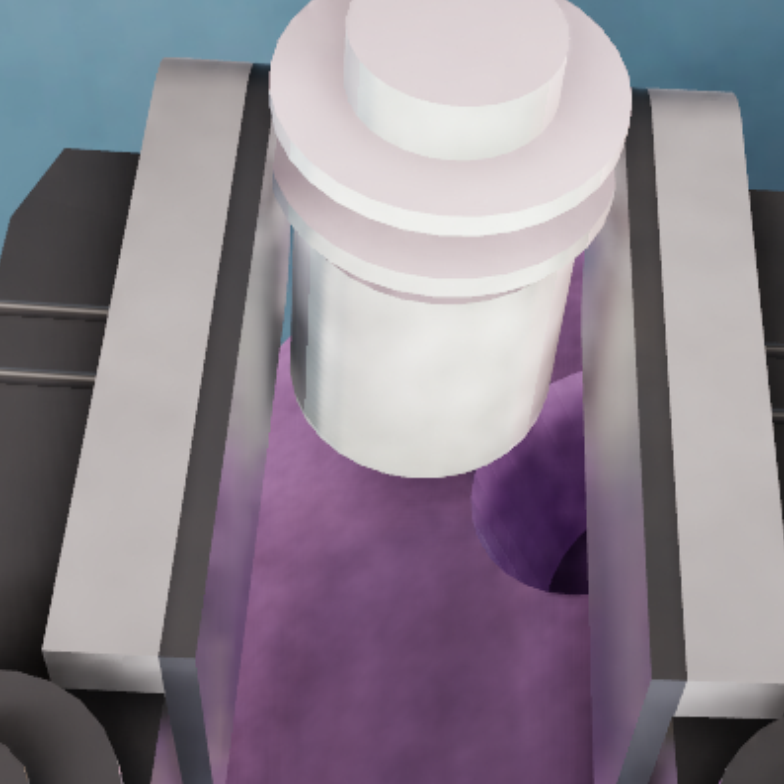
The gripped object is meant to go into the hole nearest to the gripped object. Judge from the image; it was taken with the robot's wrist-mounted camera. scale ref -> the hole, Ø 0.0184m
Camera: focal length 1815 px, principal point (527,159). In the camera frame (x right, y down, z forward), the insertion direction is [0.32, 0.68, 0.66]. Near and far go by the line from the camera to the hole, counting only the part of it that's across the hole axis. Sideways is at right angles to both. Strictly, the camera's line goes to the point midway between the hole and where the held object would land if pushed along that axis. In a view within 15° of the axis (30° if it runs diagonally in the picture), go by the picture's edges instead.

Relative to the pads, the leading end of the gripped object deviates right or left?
Left
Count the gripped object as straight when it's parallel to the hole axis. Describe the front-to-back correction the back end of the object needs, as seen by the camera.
Leaning away from the camera
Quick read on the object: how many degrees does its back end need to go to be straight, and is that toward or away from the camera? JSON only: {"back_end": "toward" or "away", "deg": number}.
{"back_end": "away", "deg": 13}
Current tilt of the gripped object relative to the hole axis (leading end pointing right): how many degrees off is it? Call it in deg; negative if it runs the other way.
-22
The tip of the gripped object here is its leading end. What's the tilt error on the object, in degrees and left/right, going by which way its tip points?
22° left
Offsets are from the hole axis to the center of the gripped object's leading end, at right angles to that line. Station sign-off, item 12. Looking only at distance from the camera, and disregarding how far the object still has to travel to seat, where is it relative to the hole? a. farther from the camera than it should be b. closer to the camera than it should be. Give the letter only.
a
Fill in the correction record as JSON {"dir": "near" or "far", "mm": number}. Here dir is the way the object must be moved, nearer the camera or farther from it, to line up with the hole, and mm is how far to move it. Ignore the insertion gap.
{"dir": "near", "mm": 6.2}
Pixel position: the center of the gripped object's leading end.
(418,381)
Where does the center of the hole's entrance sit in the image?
(599,473)
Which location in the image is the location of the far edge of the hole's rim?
(547,385)
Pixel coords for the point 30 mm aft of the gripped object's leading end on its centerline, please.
(456,49)
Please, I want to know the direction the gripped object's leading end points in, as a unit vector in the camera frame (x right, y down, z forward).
[-0.11, 0.69, 0.72]
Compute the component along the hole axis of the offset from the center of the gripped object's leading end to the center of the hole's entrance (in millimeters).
10.0 mm
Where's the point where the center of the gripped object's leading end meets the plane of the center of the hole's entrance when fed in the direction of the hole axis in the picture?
(470,467)
